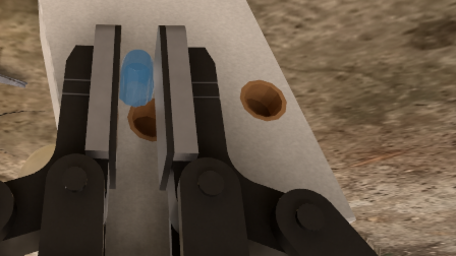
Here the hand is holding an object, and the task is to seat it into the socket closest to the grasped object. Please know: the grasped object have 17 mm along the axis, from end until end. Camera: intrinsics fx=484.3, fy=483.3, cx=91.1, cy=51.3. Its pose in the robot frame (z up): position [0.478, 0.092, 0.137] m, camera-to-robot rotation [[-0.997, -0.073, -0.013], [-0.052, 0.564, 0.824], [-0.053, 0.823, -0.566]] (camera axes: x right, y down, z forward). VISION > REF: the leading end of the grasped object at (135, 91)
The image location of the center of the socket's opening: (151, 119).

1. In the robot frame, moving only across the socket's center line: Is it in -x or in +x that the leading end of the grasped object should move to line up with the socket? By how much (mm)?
-x, 6.1 mm

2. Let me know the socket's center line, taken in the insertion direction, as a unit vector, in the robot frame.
[0.00, 1.00, 0.00]

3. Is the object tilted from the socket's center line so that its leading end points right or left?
Right

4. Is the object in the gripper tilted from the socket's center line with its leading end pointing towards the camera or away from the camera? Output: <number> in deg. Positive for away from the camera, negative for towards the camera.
-1

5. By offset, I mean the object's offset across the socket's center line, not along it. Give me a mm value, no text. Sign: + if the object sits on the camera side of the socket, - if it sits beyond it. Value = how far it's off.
-3.7

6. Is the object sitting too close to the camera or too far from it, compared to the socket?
Too far

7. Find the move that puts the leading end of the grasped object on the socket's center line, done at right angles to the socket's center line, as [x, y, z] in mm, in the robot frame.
[-6.1, 0.0, 5.5]

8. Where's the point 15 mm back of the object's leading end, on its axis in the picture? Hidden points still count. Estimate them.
(137, 63)

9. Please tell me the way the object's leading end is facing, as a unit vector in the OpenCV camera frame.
[0.03, 0.60, 0.80]

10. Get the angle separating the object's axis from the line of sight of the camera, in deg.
32 deg

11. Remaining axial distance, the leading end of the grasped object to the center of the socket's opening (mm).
6.8 mm

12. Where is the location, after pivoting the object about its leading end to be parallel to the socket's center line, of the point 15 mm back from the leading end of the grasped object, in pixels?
(142, 65)

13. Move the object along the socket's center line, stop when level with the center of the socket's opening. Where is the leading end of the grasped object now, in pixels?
(132, 102)
